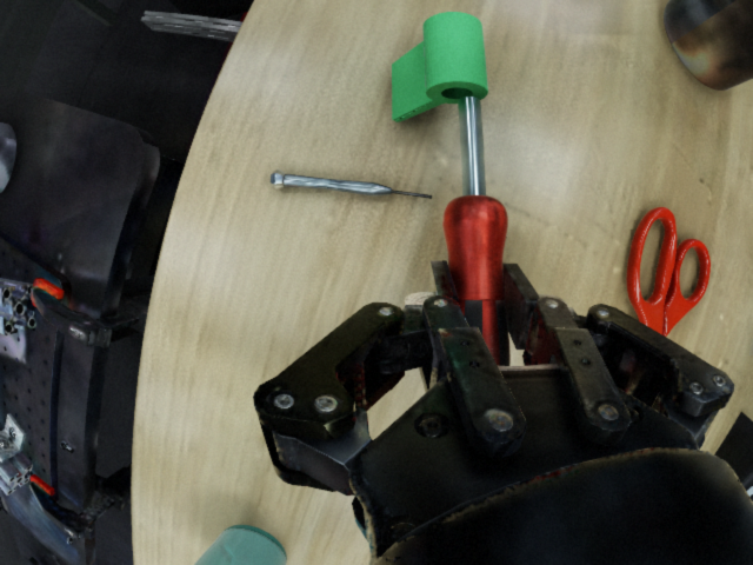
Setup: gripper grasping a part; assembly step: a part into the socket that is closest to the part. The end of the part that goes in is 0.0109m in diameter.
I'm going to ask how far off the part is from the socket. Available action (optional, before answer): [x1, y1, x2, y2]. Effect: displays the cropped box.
[400, 50, 520, 170]
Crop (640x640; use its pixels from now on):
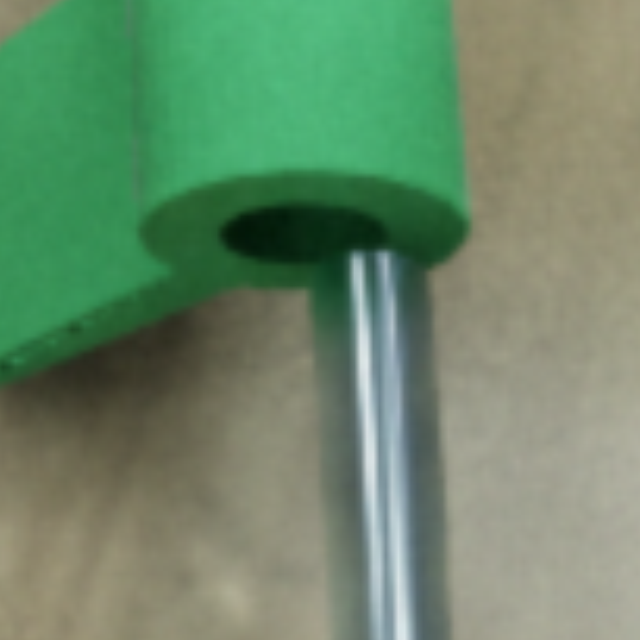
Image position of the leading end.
(368, 275)
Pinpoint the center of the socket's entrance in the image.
(303, 235)
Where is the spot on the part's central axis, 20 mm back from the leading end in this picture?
(383, 479)
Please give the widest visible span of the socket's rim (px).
169
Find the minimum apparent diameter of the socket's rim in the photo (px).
61
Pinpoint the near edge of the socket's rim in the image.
(300, 203)
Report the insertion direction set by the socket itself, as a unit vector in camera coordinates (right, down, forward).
[0.00, -0.99, -0.10]
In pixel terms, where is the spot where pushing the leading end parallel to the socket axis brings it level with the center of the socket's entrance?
(367, 259)
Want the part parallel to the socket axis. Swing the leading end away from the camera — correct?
No
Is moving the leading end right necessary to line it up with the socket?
No
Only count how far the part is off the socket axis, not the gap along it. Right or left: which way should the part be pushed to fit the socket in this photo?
It should be pushed to the left.
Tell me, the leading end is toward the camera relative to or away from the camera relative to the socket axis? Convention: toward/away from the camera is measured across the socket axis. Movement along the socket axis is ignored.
Away
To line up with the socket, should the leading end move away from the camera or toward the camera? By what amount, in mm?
6.3 mm toward
